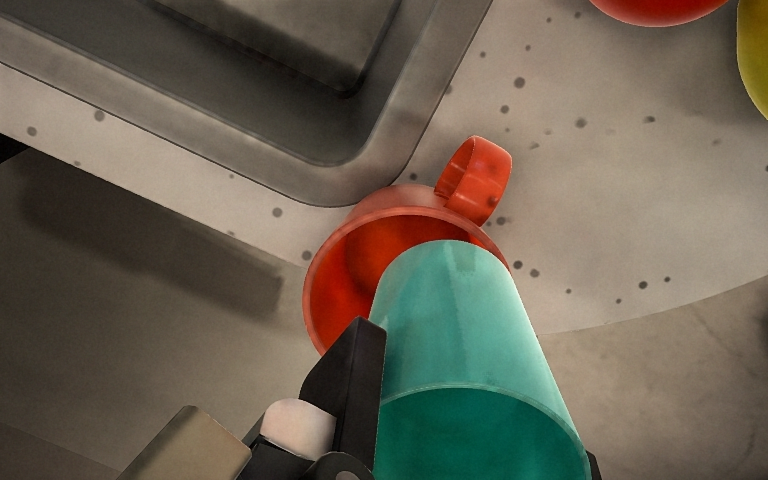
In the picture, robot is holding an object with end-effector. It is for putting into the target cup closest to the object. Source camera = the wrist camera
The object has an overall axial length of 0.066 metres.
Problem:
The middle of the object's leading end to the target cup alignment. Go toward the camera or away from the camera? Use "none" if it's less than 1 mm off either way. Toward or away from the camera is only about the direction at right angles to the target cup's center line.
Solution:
Away

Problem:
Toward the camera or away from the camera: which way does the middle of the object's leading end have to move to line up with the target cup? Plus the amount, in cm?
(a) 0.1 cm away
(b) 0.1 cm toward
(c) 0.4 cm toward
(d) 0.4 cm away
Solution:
d

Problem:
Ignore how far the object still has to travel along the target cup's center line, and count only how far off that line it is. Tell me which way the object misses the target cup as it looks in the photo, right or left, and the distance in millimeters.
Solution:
Right, 10 millimeters

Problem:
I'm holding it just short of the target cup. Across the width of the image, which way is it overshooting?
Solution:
To the right.

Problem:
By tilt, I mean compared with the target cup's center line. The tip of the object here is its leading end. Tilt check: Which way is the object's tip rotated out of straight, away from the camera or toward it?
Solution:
The tip is rotated 5° toward the camera.
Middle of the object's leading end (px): (445, 300)
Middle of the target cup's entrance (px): (408, 308)
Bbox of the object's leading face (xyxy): [375, 237, 516, 357]
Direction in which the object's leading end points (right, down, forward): [0.05, -0.46, 0.89]
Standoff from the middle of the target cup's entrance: 0.5 cm
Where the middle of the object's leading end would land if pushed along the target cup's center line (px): (444, 291)
